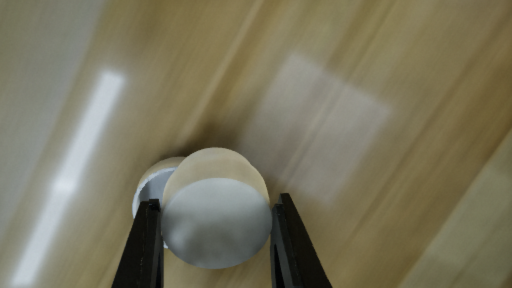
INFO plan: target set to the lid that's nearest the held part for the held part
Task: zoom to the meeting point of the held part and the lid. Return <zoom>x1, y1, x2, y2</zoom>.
<zoom>30, 28, 290, 288</zoom>
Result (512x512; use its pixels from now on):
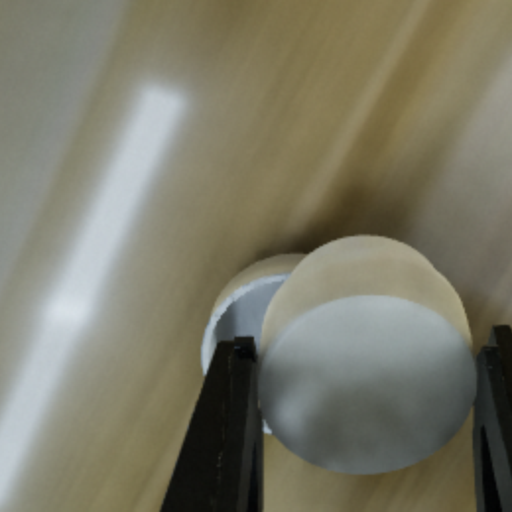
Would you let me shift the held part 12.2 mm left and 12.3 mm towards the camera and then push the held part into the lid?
Not yet. That move goes the wrong way. Swing the held part's tail end 7° towards the camera, pivoting on its leading end. Shift the held part 12.2 mm left and 12.3 mm away from the camera. Then slide it straight in.
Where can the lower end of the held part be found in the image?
(364, 309)
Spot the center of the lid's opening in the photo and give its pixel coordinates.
(294, 358)
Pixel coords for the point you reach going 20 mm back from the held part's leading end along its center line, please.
(367, 375)
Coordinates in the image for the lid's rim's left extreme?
(207, 357)
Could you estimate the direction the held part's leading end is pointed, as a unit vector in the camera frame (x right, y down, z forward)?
[-0.11, -0.43, 0.89]
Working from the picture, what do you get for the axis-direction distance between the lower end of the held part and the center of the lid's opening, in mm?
5.0 mm
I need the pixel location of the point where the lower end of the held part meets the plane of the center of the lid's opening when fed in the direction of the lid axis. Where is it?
(363, 297)
